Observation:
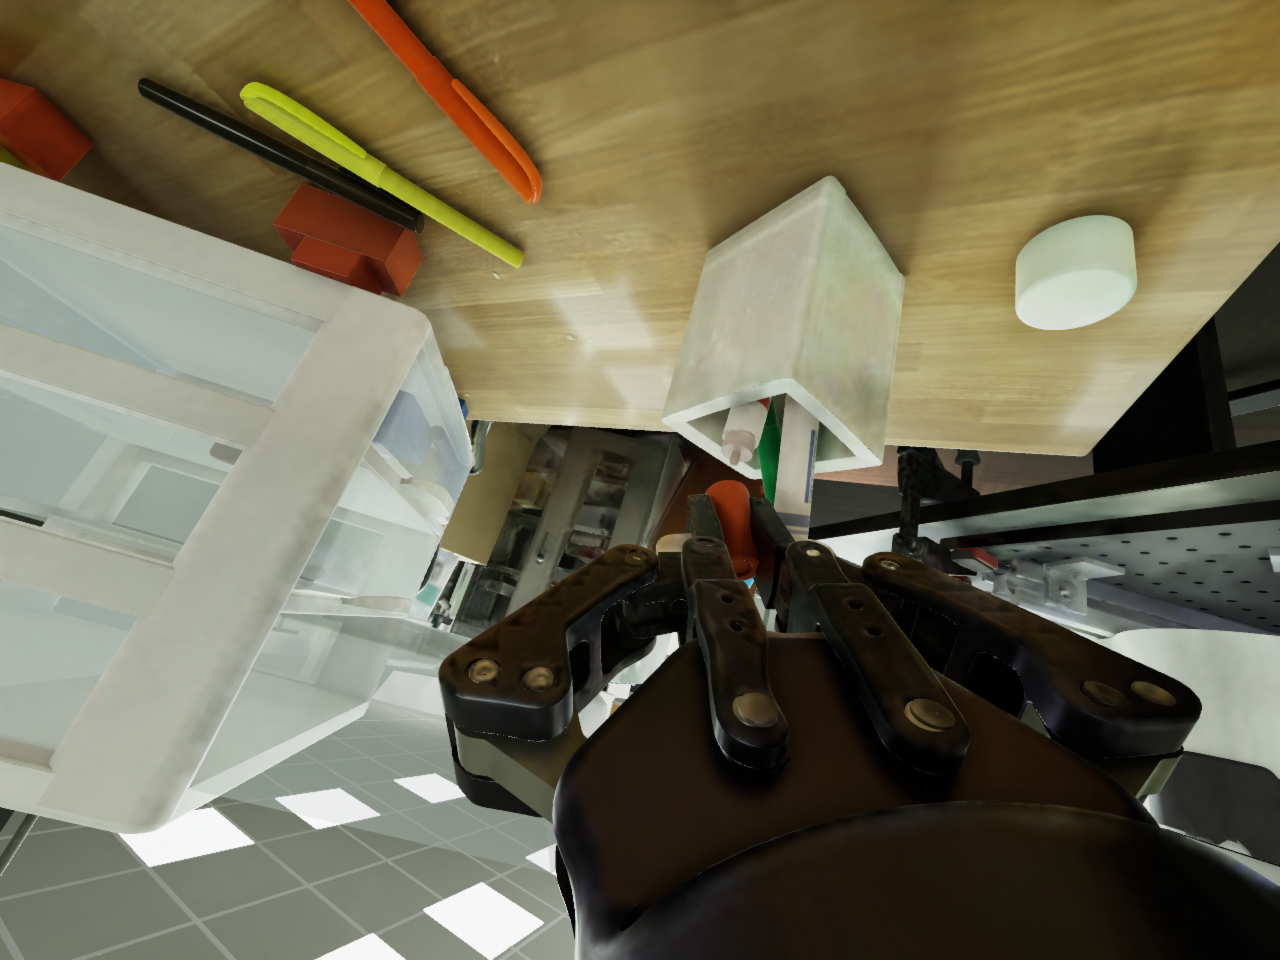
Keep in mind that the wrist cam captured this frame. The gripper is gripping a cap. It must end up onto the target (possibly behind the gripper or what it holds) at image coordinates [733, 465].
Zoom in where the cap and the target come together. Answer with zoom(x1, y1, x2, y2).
zoom(630, 420, 790, 580)
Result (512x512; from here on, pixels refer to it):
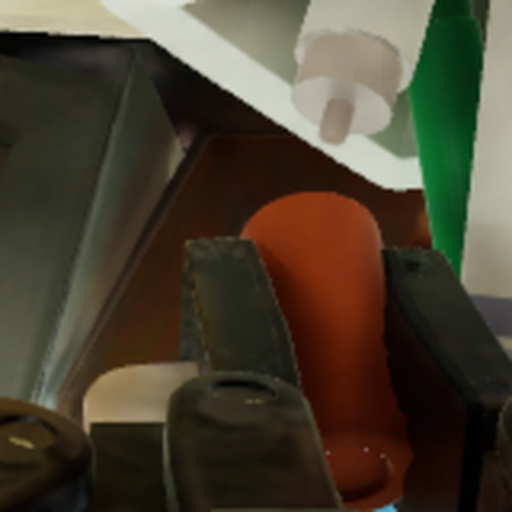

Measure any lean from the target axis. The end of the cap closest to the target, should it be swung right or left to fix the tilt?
It should be swung right.

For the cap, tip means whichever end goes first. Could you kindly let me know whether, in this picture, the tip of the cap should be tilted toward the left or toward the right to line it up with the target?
The tip should be tilted toward the right.

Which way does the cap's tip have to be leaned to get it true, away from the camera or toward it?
Toward

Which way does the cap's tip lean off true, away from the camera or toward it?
Away

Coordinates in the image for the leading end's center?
x=308, y=240

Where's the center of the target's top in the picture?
x=330, y=145

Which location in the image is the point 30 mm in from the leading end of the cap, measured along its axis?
x=343, y=452

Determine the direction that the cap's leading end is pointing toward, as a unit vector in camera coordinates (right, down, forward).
[0.02, -0.68, 0.73]

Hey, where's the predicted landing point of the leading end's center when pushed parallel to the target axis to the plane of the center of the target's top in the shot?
x=330, y=144
